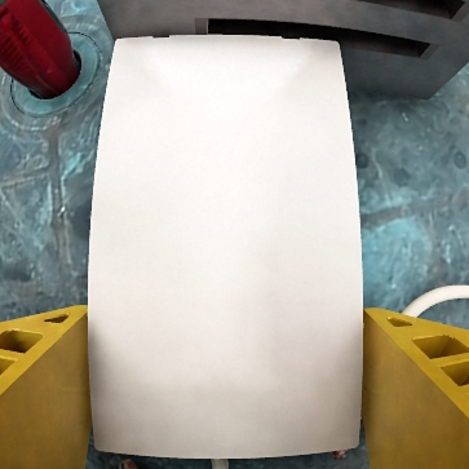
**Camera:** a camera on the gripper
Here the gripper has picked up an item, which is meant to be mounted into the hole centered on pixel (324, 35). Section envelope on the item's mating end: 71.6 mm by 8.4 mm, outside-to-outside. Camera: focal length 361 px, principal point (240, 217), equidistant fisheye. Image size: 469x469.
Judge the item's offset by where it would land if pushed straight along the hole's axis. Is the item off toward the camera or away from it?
away
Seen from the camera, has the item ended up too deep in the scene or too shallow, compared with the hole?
Too deep
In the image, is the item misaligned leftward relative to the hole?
Yes
